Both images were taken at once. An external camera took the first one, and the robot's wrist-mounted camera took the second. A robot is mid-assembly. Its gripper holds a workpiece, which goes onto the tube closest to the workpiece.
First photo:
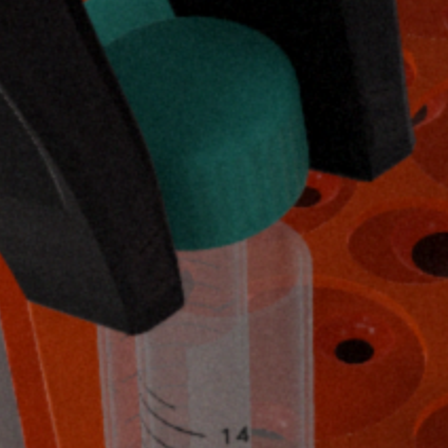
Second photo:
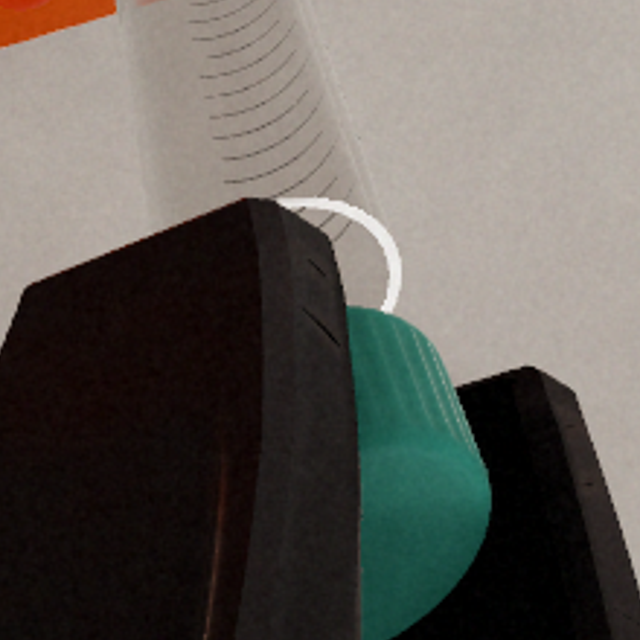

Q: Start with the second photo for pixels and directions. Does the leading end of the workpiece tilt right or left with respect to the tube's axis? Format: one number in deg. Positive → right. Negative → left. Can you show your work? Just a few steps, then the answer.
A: Leading end at (292, 428)
10 mm back along its center line: (337, 554)
If it were straight, that would be at (321, 554)
The difference has a component of 15.1 px right
At about 17.05 px/mm, that's 15.1 / 17.05 = 0.9 mm
Its rear end leans asin(0.9 / 10) = 5° that way, so its leading end points left
Answer: -5

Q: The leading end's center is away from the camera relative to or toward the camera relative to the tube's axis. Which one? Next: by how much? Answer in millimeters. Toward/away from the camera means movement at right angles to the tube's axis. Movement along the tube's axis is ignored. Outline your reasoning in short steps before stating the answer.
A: The second photo: leading end at (292, 428), tube at (284, 294)
The first photo: leading end at (193, 171), tube at (220, 263)
Let g be the gap along the axis, d the offset away from the second photo's camera, and s the offset to the right in the second photo
s ≈ -1.6 mm
In the second photo it looks 8.3 mm out along the axis: 0.68 g + 0.73 d + 0.01 s = 8.3
In the first photo it looks -2.2 mm across the axis (right is positive): -0.99 d + 0.1 s = -2.2
Solving: g = 10.0 mm, d = 2.1 mm
Answer: away, 2.1 mm

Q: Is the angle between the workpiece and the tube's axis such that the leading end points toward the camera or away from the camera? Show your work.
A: Leading end at (292, 428)
10 mm back along its center line: (337, 554)
If it were straight, that would be at (321, 554)
The difference has a component of 5.8 px away from the camera
At about 11.22 px/mm, that's 5.8 / 11.22 = 0.5 mm
Its rear end leans asin(0.5 / 10) = 3° that way, so its leading end points toward the camera
Answer: toward

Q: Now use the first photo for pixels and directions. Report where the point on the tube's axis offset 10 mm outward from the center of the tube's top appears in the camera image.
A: (217, 179)

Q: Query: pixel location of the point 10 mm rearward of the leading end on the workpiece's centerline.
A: (184, 90)

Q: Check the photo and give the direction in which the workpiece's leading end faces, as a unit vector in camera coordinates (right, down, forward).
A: [0.12, 0.72, 0.68]

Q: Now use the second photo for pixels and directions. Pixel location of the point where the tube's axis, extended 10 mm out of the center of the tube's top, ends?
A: (310, 399)

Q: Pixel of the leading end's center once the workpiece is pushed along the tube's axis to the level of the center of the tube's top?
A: (267, 321)

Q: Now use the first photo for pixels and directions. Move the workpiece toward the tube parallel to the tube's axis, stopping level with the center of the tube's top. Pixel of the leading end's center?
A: (197, 255)
